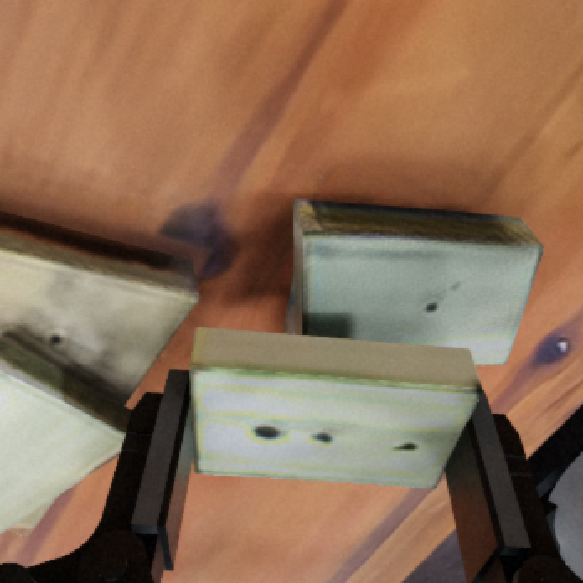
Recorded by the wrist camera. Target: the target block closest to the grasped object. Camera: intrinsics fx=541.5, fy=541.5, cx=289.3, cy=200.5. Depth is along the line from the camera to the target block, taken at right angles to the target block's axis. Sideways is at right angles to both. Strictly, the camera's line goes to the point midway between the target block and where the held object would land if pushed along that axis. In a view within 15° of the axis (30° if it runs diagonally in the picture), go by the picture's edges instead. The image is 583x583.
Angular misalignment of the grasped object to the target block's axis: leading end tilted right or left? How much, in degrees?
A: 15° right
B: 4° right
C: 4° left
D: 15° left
A

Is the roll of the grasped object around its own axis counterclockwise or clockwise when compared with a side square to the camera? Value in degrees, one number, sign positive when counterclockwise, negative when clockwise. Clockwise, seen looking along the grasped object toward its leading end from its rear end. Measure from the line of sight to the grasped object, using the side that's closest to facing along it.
-7
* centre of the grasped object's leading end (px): [322, 394]
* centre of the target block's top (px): [419, 307]
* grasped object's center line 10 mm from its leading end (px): [323, 431]
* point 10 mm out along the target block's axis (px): [434, 333]
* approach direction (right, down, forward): [-0.20, -0.51, 0.84]
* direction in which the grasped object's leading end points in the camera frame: [0.03, -0.61, 0.80]
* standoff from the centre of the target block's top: 13 mm
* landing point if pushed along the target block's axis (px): [310, 357]
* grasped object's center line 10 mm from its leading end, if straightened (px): [332, 428]
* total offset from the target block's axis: 33 mm
